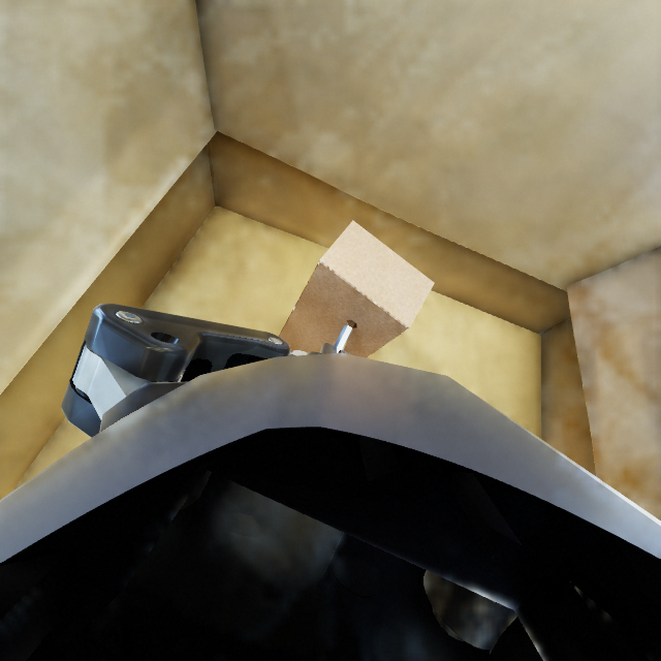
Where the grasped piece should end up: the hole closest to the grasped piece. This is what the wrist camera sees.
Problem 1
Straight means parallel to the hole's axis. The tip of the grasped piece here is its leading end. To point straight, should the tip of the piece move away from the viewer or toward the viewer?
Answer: away

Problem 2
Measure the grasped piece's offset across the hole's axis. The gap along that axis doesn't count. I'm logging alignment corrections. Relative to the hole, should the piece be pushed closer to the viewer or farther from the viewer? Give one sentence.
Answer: It should be pushed farther from the viewer.

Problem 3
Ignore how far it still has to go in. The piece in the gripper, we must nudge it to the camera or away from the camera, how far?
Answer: Away from the camera, 2 mm.

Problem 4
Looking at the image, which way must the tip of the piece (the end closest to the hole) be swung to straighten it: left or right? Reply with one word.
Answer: right
